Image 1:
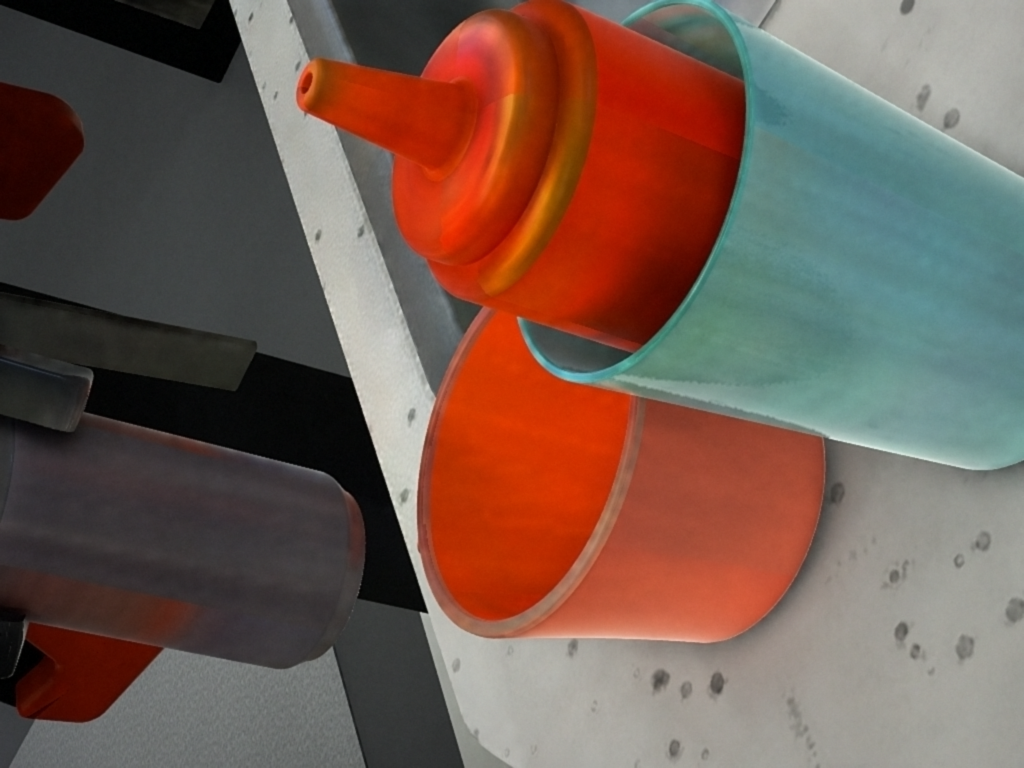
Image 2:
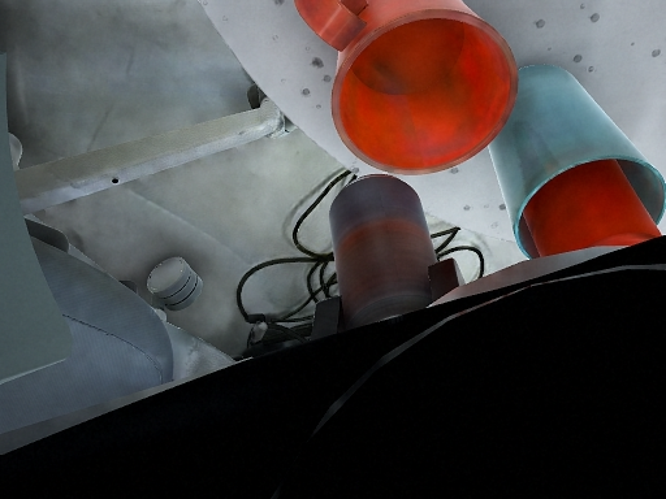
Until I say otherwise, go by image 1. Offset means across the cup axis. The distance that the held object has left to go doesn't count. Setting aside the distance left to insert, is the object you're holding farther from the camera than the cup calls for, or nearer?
Nearer
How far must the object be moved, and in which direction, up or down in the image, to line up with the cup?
25 mm up
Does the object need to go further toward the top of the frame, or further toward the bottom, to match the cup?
Further toward the top
